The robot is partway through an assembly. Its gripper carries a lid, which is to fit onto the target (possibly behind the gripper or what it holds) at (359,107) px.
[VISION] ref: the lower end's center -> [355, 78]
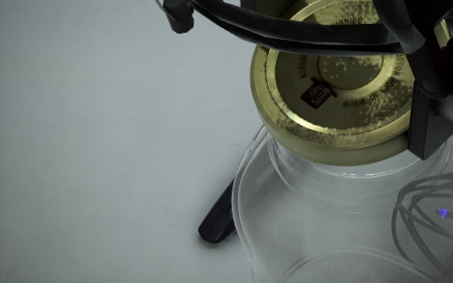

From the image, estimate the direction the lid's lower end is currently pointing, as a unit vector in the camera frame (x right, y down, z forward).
[0.23, 0.51, 0.83]

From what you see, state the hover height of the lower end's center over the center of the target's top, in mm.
10

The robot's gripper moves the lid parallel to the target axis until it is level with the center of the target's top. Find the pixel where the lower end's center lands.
[354, 97]

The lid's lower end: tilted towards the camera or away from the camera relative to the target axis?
away

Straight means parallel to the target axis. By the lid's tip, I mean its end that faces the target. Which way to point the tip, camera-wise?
Toward the camera.

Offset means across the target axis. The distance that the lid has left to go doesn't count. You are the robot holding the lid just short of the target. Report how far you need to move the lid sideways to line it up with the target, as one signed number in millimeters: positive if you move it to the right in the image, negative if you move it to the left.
+2 mm

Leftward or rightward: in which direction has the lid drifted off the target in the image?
Leftward

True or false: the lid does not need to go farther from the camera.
True

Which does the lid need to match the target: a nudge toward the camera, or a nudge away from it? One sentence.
It needs a nudge toward the camera.

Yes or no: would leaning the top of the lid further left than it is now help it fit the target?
no
